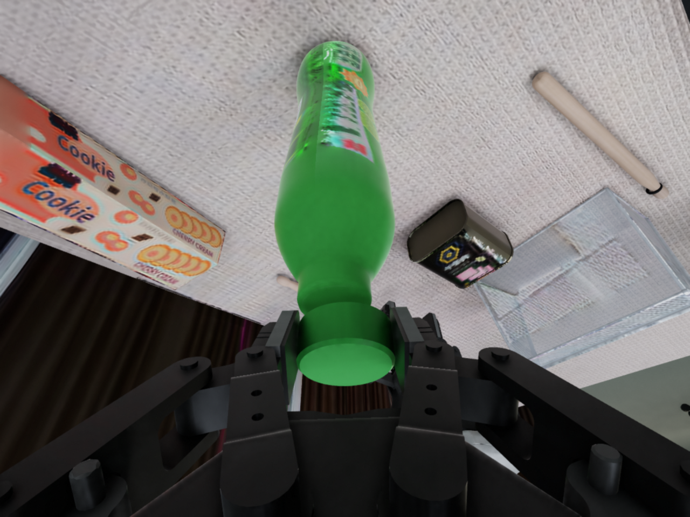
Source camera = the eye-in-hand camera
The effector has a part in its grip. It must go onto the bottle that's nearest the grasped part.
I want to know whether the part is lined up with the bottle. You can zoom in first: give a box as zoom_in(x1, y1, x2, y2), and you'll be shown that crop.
zoom_in(250, 240, 410, 400)
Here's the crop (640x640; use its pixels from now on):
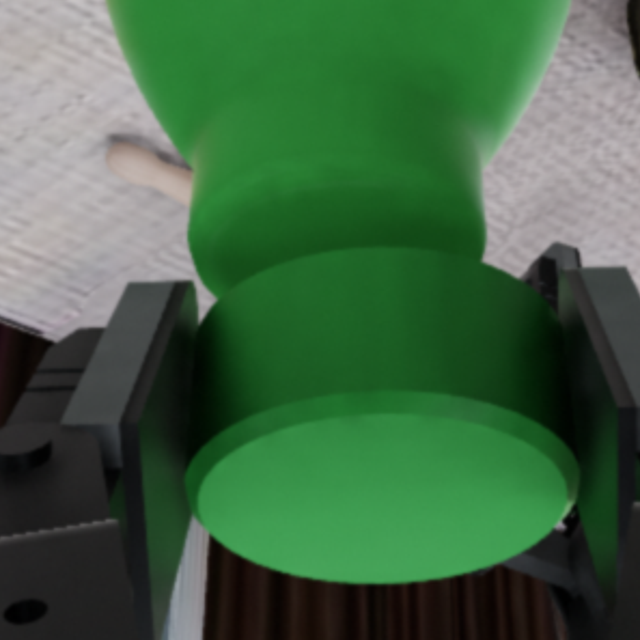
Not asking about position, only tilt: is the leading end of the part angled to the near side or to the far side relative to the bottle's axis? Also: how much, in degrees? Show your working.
If it were straight, the part would be seen about 59° from end-on
It's seen about 58° from end-on
Its tail end leans 59 - 58 = 1° to the near side, so its leading end points to the far side
Answer: far side, 1 degree
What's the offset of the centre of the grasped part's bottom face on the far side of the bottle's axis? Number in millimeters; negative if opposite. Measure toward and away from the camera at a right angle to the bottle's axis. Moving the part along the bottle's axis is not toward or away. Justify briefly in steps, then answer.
Leading end at [379, 355], bottle at [337, 260]
Gap along the axis ≈ 11.3 mm
Pushed straight on, it lands at [378, 267]
Its miss has a component of 7.6 px to the far side
Scale that way ≈ 4.99 px/mm
Offset = 7.6 / 4.99 = 1.5 mm
Answer: +1.5
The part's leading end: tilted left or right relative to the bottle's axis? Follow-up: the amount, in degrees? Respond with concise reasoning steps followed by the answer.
Leading end at [379, 355]
10 mm back along its center line: [381, 438]
If it were straight, that would be at [380, 439]
The difference has a component of 0.6 px right
At about 9.63 px/mm, that's 0.6 / 9.63 = 0.1 mm
Its tail end leans asin(0.1 / 10) = 1° that way, so its leading end points left
Answer: left, 1 degree
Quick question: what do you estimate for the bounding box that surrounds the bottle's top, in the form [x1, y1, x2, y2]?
[190, 170, 483, 337]
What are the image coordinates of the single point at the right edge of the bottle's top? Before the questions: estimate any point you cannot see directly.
[485, 259]
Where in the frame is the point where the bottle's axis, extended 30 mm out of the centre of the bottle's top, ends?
[335, 512]
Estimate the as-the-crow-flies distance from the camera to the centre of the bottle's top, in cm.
16.6 cm
